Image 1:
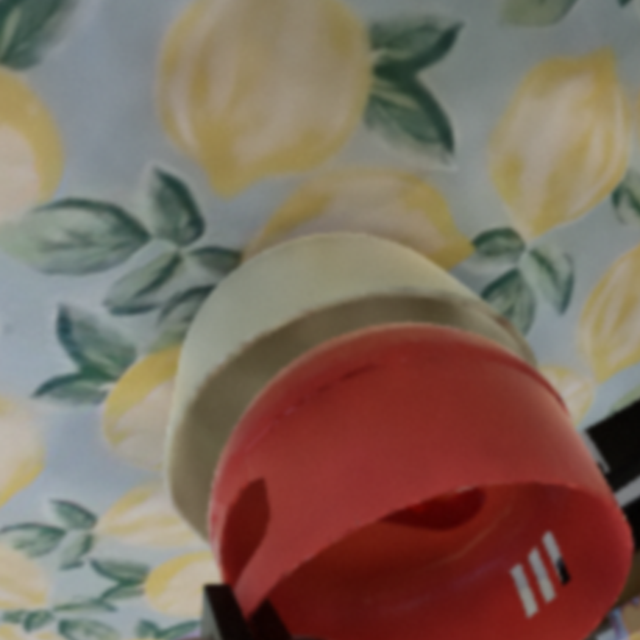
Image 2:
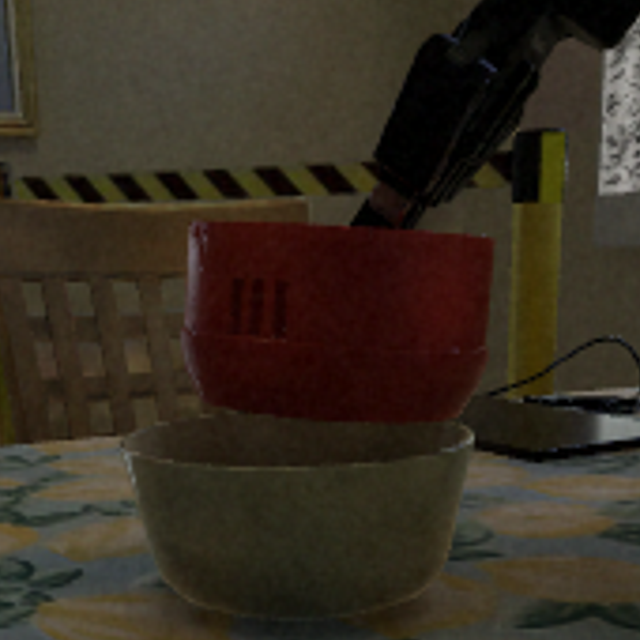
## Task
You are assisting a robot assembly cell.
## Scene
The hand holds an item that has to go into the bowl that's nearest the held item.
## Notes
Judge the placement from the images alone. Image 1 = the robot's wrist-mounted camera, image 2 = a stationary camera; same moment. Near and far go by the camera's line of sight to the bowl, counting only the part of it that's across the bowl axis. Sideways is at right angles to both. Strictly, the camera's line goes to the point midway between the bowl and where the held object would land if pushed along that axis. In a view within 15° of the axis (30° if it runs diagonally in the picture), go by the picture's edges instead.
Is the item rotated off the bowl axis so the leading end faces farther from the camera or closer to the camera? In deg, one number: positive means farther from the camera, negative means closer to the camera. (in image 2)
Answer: -1
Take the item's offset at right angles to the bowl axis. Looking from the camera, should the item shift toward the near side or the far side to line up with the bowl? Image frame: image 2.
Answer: Far side
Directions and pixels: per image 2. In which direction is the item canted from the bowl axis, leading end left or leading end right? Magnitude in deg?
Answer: left, 5°
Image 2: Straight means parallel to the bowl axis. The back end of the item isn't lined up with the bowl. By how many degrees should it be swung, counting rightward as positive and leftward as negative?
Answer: -5°
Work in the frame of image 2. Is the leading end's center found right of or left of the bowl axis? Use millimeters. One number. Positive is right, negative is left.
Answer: 13.3
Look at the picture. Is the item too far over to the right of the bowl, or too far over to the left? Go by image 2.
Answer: right
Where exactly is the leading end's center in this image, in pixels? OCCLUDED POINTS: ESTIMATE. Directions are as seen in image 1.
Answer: [380, 458]
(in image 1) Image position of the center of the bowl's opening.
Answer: [364, 458]
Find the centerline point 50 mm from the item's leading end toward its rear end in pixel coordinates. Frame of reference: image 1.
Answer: [424, 579]
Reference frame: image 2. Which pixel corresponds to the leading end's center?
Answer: [328, 405]
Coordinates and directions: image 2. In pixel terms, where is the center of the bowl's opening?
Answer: [296, 434]
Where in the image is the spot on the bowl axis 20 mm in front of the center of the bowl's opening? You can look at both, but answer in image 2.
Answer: [295, 386]
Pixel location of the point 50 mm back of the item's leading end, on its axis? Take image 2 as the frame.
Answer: [337, 280]
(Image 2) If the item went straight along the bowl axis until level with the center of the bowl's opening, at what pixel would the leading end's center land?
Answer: [328, 435]
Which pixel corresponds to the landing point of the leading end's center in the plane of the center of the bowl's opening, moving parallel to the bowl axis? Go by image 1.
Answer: [370, 432]
